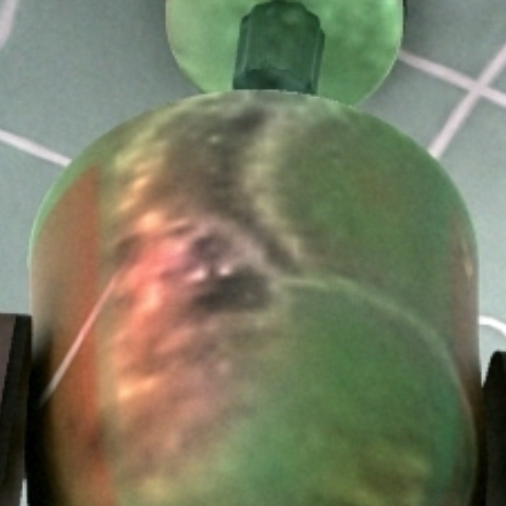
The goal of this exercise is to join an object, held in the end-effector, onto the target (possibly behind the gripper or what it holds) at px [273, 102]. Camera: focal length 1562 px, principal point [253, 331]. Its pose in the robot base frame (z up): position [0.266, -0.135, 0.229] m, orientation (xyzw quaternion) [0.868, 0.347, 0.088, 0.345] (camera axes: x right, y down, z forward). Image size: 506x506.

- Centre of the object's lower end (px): [253, 271]
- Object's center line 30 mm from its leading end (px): [254, 433]
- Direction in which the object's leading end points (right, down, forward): [0.00, -0.68, 0.73]
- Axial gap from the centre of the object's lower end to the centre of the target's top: 36.1 mm
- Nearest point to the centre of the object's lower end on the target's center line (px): [252, 251]
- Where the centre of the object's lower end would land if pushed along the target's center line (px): [273, 121]
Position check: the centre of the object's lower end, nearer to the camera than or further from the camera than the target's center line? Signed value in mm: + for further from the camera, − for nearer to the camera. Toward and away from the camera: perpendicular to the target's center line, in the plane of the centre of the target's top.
3.4
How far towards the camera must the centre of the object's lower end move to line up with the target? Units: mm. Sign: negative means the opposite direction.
3.4
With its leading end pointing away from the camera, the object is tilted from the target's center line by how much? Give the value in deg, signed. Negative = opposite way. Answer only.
-1
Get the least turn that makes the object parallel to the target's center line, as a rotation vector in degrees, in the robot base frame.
[2, -5, 0]
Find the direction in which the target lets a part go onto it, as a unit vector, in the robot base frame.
[0.00, 0.00, -1.00]
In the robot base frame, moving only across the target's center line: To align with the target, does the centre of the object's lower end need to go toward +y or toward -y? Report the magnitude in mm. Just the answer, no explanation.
+y, 2.5 mm
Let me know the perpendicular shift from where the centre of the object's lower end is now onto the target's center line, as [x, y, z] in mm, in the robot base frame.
[-2.4, 2.5, 0.0]
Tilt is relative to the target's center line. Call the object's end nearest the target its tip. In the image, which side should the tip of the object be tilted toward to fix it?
Right
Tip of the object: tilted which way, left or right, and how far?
5° to the left
